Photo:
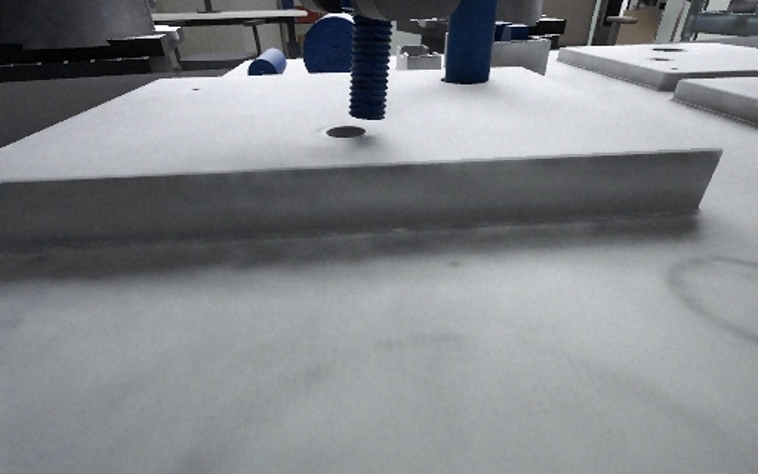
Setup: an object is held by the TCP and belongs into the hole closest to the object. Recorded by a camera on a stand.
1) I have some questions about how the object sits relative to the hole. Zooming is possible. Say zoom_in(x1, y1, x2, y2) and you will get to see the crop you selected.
zoom_in(240, 0, 470, 230)
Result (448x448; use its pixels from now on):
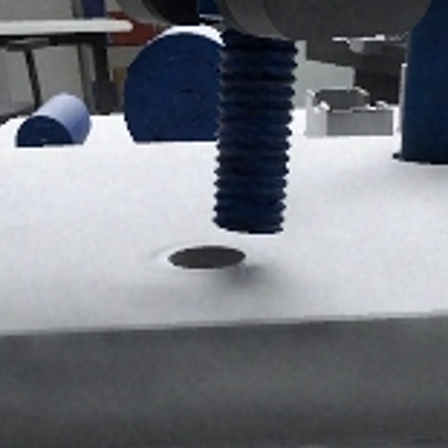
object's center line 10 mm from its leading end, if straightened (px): [244, 130]
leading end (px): [248, 226]

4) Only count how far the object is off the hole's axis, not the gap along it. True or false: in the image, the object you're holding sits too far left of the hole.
False
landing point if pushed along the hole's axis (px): [249, 262]
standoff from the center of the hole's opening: 4.1 mm
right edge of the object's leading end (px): [284, 229]
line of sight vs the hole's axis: 73.8 degrees
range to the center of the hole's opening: 9.4 cm

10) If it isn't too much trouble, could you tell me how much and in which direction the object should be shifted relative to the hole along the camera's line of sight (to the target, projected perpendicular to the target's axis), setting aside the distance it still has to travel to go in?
3.3 mm away from the camera

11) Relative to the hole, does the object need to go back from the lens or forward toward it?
Back from the lens, 3.3 mm.

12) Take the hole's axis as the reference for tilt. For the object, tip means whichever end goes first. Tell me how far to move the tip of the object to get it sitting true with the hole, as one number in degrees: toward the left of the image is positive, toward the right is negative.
-5.9°

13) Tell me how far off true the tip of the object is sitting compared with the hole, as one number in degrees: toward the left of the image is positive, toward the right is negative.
5.9°
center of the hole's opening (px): [206, 256]
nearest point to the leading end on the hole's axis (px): [204, 221]
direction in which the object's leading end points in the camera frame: [-0.08, 0.88, 0.47]
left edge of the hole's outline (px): [168, 257]
